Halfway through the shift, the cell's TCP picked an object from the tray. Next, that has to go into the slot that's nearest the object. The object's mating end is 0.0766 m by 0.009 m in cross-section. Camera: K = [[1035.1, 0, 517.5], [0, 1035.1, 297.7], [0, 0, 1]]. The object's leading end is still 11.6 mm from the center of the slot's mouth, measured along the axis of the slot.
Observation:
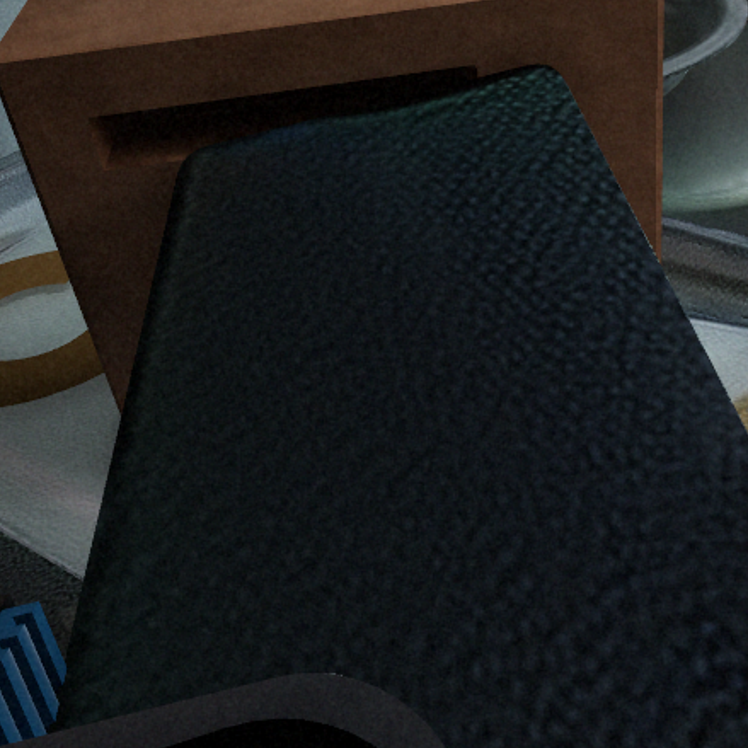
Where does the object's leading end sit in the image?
(375, 122)
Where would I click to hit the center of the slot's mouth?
(291, 117)
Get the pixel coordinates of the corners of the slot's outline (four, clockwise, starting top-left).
(86, 118), (476, 64), (481, 117), (104, 171)
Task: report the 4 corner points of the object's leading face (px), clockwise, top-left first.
(194, 145), (542, 59), (550, 100), (211, 184)
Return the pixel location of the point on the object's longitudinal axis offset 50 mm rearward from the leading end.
(390, 259)
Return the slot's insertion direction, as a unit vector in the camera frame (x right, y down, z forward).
[-0.18, -0.55, 0.82]
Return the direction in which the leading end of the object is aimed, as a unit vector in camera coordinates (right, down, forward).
[-0.16, -0.58, 0.80]
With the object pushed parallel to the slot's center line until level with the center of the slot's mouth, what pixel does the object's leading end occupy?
(371, 100)
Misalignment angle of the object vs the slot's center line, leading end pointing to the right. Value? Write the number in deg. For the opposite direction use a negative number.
1
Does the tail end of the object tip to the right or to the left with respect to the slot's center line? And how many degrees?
Left, 1°
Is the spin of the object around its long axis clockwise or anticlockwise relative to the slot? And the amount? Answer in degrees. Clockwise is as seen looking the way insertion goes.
Anticlockwise, 7°
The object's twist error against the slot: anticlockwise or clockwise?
The twist error is anticlockwise.
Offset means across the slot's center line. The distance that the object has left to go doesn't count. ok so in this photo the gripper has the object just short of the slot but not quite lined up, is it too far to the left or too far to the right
too far to the right
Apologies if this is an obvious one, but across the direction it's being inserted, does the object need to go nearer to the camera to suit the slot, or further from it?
further
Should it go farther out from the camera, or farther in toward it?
Farther out from the camera, 2.9 mm.
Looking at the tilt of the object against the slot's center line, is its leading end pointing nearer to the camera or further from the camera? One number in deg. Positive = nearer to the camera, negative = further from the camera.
2
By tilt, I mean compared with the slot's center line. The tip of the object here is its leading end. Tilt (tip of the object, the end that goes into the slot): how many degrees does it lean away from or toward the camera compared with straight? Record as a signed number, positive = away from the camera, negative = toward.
-2°
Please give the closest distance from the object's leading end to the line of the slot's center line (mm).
17.1 mm
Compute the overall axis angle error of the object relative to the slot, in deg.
2°
